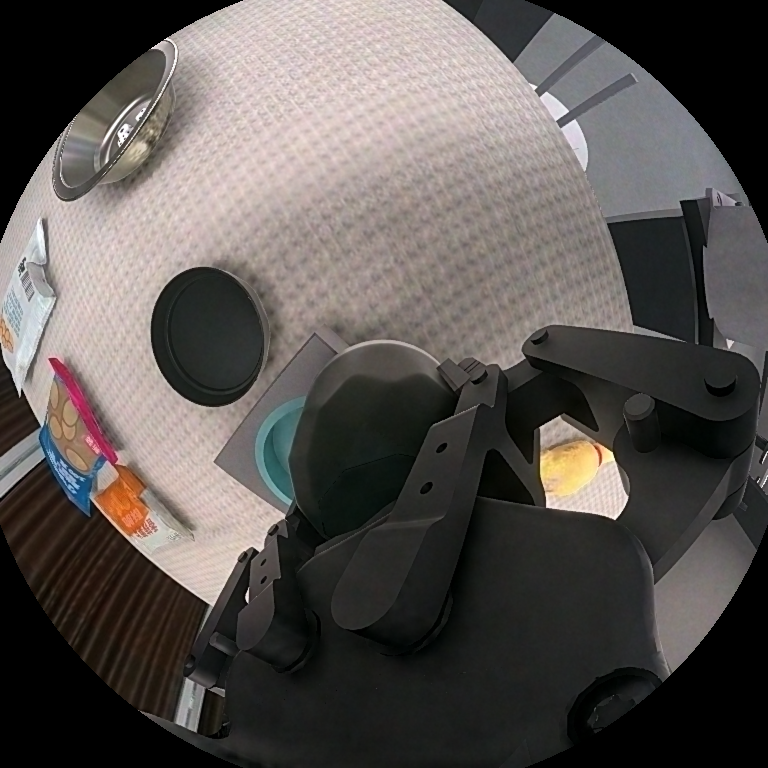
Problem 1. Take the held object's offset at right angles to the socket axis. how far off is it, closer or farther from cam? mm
closer, 37 mm
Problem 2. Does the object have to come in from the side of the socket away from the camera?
No
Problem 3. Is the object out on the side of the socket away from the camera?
No
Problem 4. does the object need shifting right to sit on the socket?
no
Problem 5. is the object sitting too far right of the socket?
yes
